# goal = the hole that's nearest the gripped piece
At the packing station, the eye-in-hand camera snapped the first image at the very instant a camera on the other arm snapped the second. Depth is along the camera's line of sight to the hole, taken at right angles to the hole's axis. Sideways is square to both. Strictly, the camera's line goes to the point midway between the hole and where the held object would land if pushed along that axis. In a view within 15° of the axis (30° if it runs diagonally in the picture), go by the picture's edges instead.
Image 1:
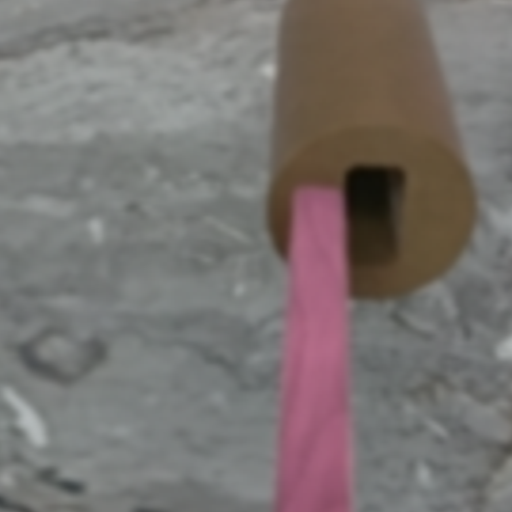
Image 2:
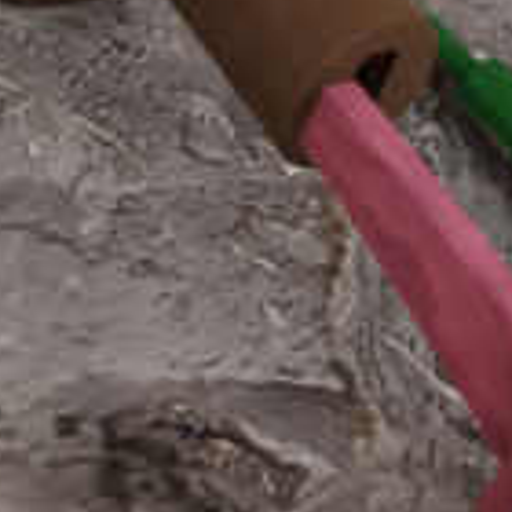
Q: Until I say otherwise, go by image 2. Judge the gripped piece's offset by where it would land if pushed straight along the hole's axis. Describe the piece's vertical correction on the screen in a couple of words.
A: Move it up
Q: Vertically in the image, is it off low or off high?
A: Low
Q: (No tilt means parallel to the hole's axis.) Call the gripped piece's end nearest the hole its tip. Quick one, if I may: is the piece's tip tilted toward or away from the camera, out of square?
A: Away
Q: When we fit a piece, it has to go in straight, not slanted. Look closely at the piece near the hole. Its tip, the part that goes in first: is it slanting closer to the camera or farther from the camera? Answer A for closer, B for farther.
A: B
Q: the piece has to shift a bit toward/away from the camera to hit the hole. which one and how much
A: away, 4.8 mm
